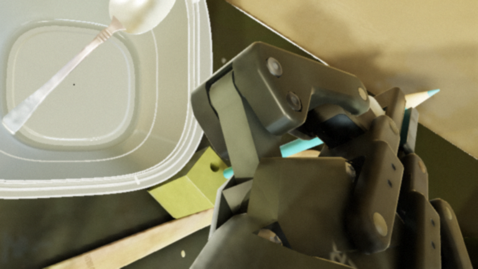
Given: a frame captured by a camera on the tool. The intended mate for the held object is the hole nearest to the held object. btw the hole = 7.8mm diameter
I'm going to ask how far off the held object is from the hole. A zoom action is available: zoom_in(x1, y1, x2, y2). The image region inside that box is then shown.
zoom_in(170, 120, 270, 220)
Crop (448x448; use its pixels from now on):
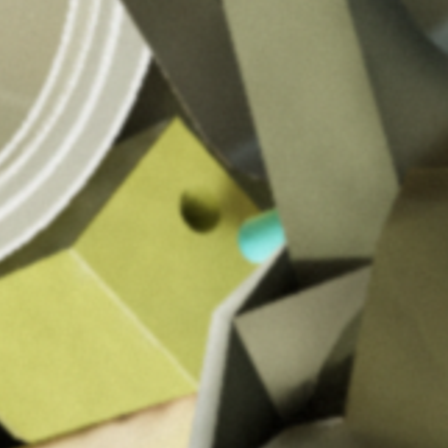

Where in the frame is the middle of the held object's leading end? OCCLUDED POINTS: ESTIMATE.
[253, 242]

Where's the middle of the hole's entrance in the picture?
[200, 209]

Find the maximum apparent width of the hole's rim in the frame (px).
51

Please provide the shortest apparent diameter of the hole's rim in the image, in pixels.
39

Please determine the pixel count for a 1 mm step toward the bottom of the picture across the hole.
6.5

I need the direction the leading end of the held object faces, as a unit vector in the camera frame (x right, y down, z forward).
[-0.61, 0.30, 0.73]

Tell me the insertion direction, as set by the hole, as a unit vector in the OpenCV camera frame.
[-0.63, 0.31, 0.72]

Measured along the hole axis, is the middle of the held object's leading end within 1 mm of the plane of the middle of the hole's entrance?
no

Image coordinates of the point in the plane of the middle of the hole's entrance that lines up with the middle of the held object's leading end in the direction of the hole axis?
[239, 247]

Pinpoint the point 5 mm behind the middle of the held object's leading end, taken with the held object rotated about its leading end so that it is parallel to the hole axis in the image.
[272, 234]

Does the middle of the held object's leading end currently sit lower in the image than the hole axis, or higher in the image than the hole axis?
lower

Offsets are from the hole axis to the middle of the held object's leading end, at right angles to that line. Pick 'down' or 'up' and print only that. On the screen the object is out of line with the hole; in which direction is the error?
down

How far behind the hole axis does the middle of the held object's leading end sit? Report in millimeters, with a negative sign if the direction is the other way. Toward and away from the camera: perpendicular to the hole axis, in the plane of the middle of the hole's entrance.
+4.4
